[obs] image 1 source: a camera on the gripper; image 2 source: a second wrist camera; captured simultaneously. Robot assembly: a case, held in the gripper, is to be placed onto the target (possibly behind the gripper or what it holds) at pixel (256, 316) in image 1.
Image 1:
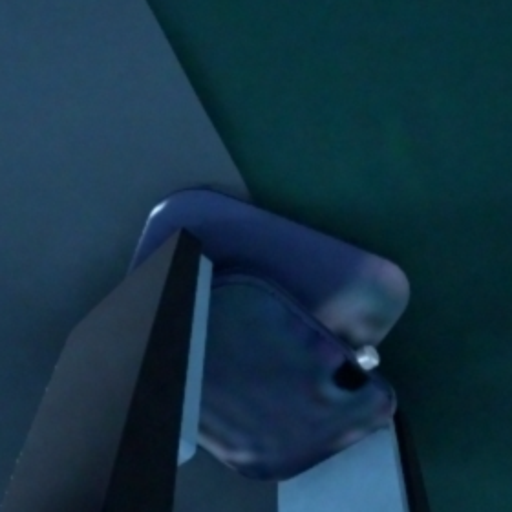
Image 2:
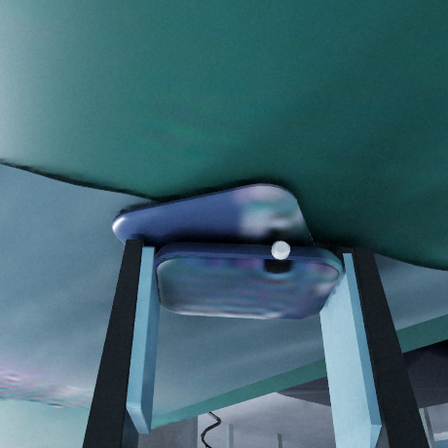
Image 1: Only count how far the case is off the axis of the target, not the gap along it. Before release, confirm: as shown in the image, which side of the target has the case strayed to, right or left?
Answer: Right

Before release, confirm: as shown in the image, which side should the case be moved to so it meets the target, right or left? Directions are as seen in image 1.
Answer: Left

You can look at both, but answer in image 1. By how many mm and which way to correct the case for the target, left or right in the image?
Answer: 1 mm left

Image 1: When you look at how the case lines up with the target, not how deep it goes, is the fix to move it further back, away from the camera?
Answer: No

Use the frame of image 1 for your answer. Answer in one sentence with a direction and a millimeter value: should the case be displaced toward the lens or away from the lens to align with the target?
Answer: It should be displaced 10 mm toward the lens.
